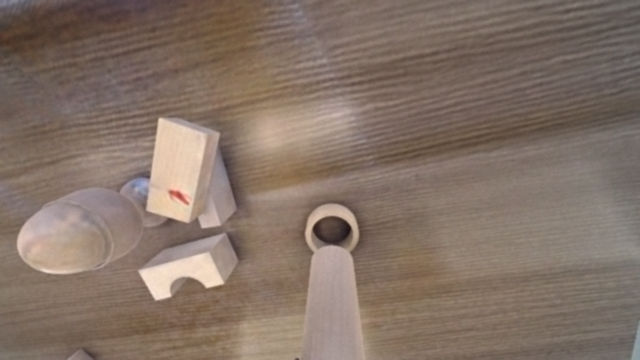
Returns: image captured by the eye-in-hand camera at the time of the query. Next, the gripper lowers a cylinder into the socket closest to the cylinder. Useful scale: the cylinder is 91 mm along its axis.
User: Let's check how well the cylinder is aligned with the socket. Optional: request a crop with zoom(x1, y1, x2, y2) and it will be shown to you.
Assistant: zoom(170, 120, 410, 360)
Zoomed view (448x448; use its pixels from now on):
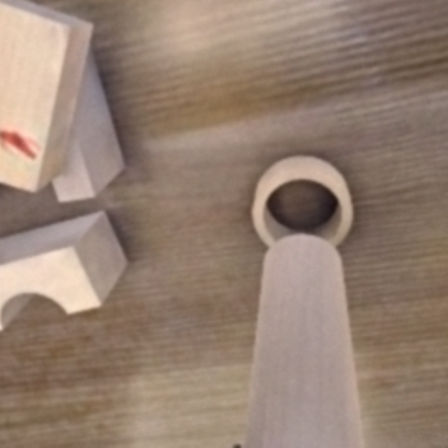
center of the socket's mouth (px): (302, 215)
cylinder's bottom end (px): (302, 265)
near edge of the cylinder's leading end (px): (301, 234)
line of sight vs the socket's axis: 29°
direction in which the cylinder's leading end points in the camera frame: [0.05, -0.40, 0.92]
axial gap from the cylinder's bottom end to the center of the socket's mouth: 15 mm
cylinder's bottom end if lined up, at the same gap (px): (302, 234)
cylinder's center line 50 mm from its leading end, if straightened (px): (304, 375)
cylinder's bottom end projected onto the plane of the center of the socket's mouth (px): (302, 243)

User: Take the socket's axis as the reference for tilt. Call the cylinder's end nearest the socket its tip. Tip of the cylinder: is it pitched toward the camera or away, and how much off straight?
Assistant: Toward, 8°

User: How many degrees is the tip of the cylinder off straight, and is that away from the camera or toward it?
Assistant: 8°, toward the camera

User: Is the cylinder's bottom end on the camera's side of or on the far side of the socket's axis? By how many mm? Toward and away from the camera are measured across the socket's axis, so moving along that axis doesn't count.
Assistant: far side, 14 mm
